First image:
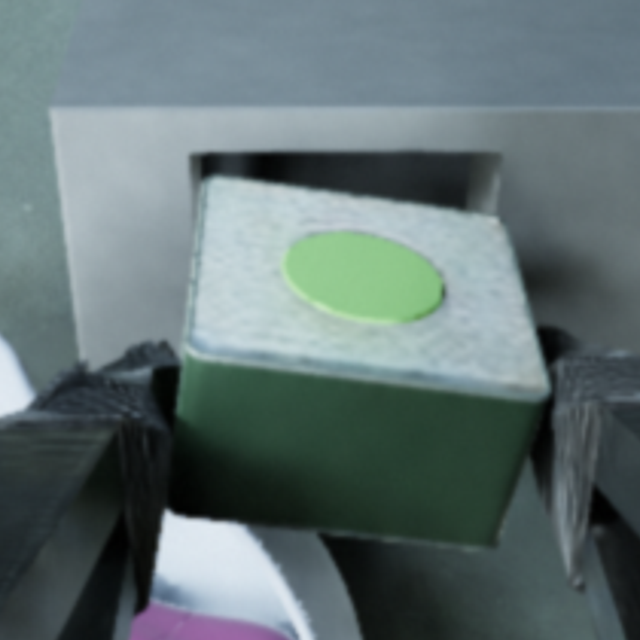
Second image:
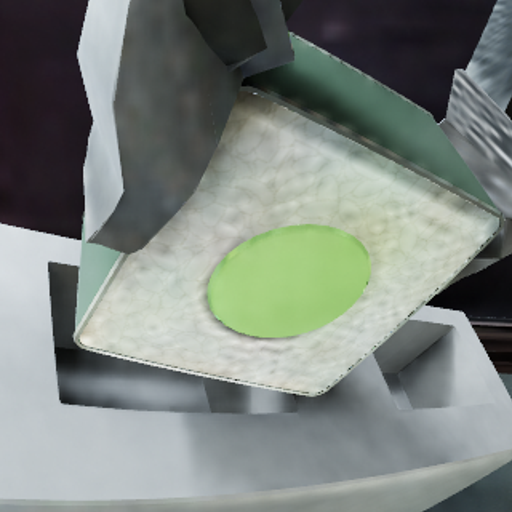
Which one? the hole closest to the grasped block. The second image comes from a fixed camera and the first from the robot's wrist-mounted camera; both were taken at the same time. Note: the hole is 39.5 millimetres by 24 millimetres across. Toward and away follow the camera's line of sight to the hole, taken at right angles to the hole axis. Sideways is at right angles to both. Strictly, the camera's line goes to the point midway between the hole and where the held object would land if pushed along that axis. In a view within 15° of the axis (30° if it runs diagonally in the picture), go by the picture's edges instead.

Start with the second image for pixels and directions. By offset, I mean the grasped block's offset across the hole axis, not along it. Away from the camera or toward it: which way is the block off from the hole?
toward
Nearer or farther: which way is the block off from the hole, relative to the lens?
Nearer
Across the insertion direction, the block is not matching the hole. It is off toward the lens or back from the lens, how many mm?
Toward the lens, 0.8 mm.
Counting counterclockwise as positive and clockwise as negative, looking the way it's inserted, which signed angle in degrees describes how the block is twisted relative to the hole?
-9°
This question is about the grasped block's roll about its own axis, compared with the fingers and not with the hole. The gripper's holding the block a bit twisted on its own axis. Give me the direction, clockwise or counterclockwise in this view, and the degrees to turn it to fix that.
Counterclockwise, 9°
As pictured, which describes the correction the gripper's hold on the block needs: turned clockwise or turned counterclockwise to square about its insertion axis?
It needs to be turned counterclockwise.
